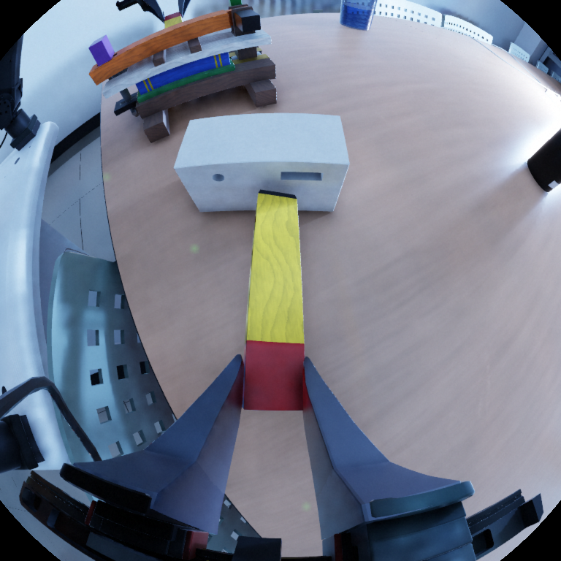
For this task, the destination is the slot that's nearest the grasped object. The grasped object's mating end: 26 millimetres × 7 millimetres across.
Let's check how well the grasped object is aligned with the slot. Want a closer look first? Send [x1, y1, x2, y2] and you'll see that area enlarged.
[150, 110, 370, 330]
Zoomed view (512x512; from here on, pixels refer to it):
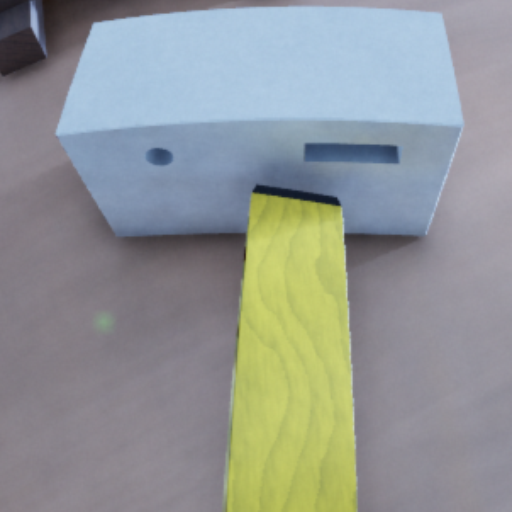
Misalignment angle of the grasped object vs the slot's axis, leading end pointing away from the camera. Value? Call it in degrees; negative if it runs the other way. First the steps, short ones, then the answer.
If it were straight, the grasped object would be seen about 55° from end-on
It's seen about 43° from end-on
Its tail end leans 55 - 43 = 12° nearer to the camera, so its leading end points further from the camera
=> 12
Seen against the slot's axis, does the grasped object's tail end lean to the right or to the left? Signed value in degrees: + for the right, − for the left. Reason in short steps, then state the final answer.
Leading end at [296, 191]
50 mm back along its center line: [292, 335]
If it were straight, that would be at [292, 355]
The difference has a component of 1.8 px to the right
At about 4.06 px/mm, that's 1.8 / 4.06 = 0.4 mm
Its tail end leans asin(0.4 / 50) = 0° that way
=> 0
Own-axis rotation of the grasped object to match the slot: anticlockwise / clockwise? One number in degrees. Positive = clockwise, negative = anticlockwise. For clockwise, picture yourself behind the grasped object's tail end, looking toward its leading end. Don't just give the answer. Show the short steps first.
Across its leading end, its midline runs from [255, 185] to [337, 198]
Matched to the slot, that would run from [254, 191] to [338, 191]
So it's rolled about 12° clockwise
=> -12
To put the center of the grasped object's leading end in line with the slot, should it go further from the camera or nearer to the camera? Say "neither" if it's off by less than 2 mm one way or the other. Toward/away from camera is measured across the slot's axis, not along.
Nearer
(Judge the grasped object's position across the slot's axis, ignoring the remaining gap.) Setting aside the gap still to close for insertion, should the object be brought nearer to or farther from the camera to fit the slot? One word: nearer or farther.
nearer
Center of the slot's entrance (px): [352, 153]
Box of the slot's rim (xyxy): [303, 143, 403, 164]
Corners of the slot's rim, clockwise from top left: [303, 143], [403, 145], [399, 164], [304, 161]
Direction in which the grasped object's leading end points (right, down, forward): [0.02, -0.89, 0.45]
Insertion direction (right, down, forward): [0.02, -0.97, 0.25]
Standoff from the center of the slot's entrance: 7.6 mm
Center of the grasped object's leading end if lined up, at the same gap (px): [353, 174]
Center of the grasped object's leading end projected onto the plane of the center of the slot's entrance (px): [297, 170]
